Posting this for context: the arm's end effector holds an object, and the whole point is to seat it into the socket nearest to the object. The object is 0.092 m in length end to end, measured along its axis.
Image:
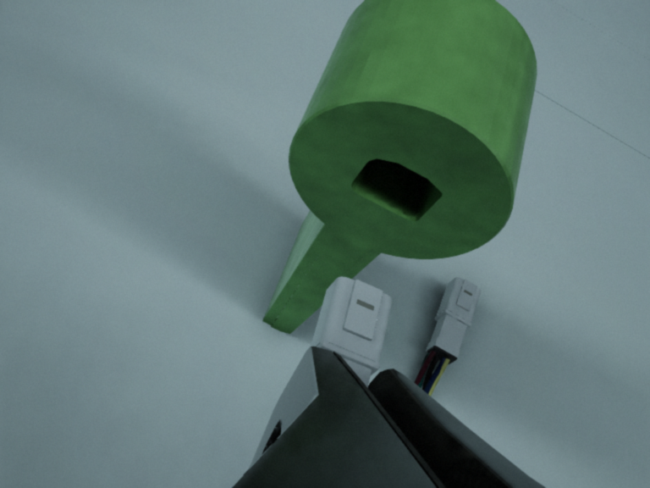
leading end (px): (360, 293)
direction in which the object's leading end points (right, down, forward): [0.27, -0.77, 0.57]
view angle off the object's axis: 58 deg
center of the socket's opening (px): (396, 189)
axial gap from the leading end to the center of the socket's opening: 27.4 mm
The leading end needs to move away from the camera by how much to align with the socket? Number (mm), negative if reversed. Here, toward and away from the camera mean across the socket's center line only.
2.0
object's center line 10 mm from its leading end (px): (346, 341)
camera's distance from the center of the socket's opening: 14.4 cm
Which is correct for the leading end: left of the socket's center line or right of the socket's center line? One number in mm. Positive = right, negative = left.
-0.4
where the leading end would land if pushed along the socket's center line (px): (396, 182)
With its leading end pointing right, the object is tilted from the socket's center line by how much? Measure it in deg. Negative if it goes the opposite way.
-1
